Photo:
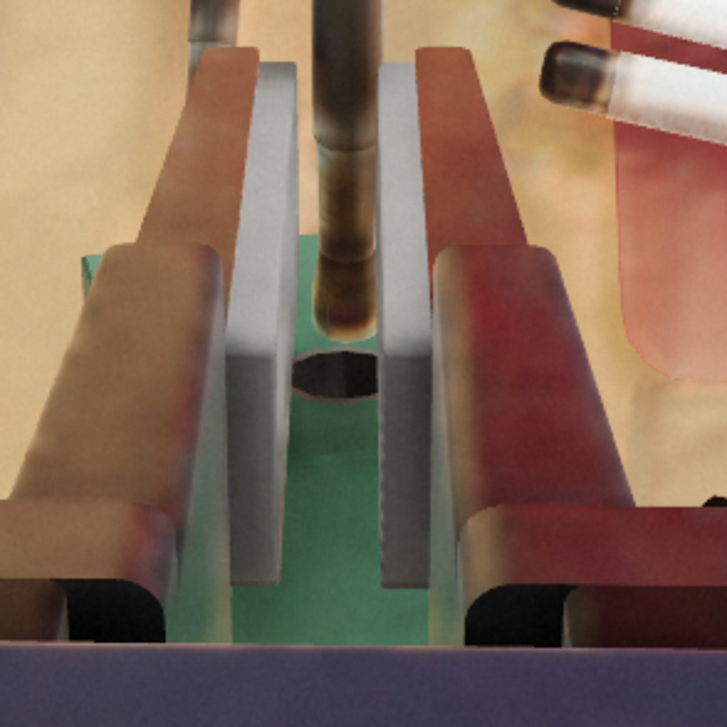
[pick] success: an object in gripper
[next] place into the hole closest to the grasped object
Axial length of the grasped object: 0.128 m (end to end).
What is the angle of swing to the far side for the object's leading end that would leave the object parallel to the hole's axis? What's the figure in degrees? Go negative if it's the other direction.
-14
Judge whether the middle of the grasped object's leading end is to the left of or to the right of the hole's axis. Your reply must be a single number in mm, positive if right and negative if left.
0.5
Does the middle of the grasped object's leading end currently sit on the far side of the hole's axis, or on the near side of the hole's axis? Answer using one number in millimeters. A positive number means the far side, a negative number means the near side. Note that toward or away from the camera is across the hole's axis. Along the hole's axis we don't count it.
2.0
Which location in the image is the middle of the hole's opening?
[342, 374]
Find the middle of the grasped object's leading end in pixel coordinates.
[347, 321]
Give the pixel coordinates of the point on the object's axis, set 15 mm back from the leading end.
[347, 173]
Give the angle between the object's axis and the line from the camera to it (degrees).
52
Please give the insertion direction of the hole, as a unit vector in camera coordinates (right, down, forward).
[0.02, 0.96, 0.29]
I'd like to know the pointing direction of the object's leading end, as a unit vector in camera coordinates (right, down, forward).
[0.02, 0.85, 0.52]
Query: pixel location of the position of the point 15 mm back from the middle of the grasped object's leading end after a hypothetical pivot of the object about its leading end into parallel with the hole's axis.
[344, 152]
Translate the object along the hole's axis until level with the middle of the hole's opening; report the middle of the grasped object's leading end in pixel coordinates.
[348, 364]
